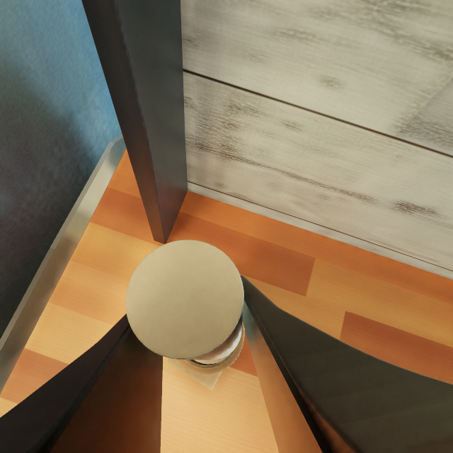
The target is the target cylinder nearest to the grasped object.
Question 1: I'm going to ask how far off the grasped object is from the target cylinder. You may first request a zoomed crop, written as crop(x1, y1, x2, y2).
crop(140, 260, 280, 400)
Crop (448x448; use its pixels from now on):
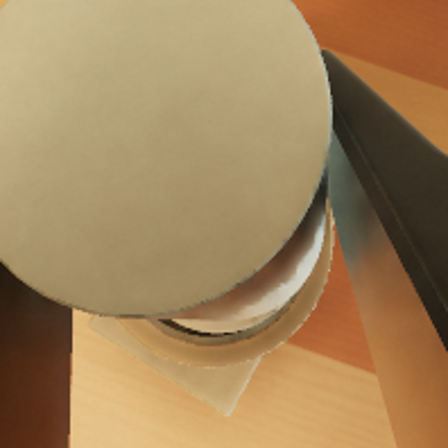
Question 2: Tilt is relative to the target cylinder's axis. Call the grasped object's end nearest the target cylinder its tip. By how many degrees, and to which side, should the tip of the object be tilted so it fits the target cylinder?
6.8° to the left
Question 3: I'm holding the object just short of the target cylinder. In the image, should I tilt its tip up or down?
Up
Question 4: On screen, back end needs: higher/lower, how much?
Lower, 3.4°
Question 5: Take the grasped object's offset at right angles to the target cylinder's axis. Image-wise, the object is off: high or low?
High
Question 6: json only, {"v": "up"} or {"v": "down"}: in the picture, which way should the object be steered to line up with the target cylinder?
{"v": "down"}
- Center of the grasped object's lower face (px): (230, 219)
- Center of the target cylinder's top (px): (220, 233)
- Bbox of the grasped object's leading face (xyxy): [137, 125, 323, 320]
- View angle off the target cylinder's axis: 2.1°
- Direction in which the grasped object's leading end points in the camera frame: [0.04, 0.37, 0.93]
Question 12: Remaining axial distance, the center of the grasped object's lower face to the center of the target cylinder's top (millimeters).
Hard to tell from nearly end-on: roughly 0 to 16 mm. A look from the side would settle it.
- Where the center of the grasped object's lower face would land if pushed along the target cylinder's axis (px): (229, 220)
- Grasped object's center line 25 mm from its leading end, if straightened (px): (238, 214)
